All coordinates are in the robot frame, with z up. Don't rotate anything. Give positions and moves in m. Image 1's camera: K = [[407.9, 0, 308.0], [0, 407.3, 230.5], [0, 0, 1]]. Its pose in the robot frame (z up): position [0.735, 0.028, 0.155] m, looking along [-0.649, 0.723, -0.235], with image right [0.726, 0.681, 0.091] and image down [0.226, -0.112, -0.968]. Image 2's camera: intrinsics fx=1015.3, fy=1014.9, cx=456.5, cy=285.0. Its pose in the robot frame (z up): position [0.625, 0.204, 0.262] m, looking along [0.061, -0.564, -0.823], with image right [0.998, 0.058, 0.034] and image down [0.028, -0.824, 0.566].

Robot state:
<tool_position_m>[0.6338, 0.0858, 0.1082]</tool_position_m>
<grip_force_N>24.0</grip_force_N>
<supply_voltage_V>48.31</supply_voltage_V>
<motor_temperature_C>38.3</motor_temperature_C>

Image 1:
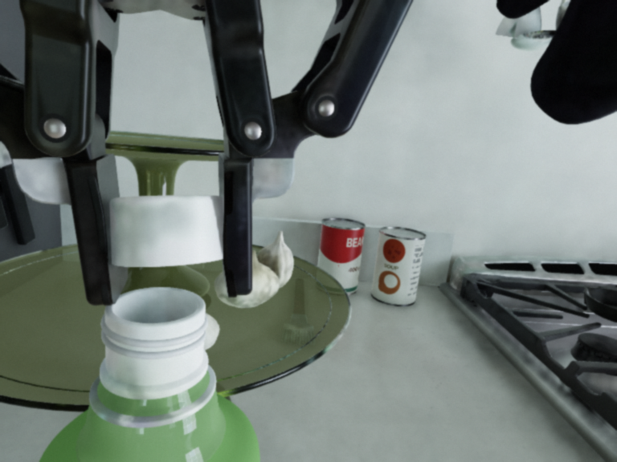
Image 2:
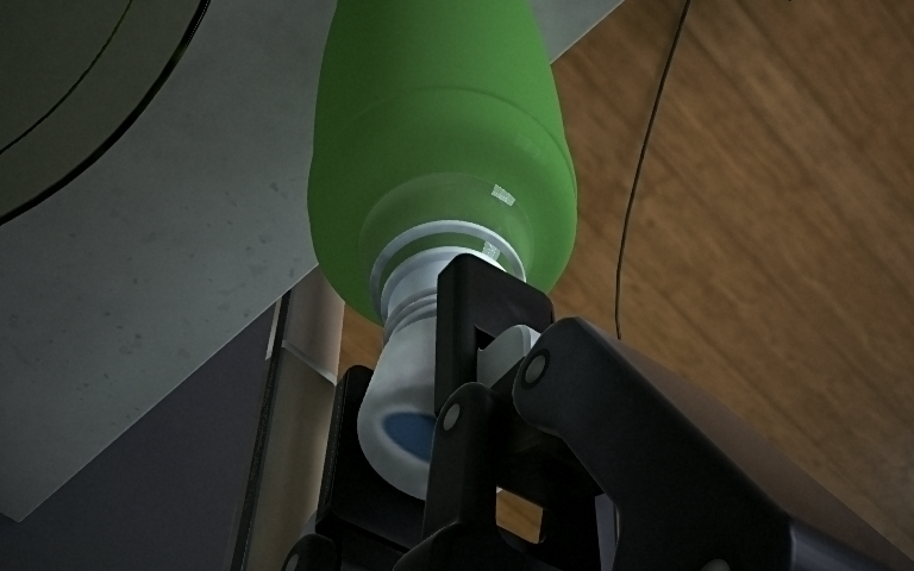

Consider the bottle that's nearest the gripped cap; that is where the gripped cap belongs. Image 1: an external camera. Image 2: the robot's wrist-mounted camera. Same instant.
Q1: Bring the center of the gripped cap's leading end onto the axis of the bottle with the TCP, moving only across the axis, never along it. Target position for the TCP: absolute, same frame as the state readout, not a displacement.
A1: [0.6336, 0.0816, 0.1082]

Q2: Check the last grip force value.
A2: 24.0 N

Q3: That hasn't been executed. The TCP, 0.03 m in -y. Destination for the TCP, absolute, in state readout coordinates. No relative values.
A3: [0.6338, 0.0558, 0.1082]
